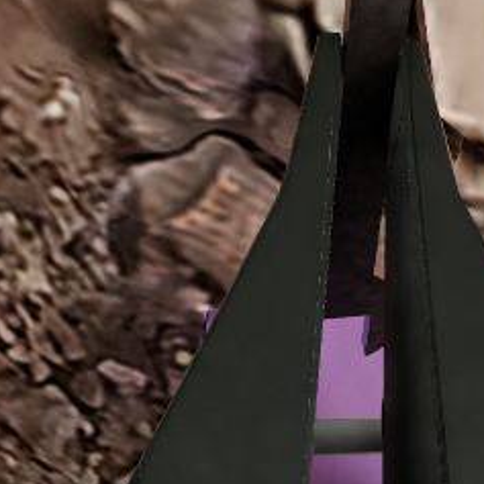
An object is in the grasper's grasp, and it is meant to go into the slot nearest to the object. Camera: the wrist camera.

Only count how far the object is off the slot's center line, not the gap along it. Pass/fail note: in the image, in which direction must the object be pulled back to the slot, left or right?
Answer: Left
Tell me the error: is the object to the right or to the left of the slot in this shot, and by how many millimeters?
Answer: To the right, 2 millimeters
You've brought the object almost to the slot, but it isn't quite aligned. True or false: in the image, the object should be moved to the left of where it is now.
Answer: True
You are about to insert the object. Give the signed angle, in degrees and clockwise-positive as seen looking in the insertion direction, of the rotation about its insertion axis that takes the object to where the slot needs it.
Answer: +7°
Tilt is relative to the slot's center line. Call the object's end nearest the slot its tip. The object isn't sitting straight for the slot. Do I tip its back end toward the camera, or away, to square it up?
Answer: Away
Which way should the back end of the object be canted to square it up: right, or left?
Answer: It should be canted left.
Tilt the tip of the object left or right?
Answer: Right
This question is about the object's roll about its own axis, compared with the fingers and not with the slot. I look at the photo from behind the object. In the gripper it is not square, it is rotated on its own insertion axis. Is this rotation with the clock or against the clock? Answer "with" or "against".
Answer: against
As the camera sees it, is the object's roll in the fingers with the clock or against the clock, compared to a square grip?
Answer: against the clock
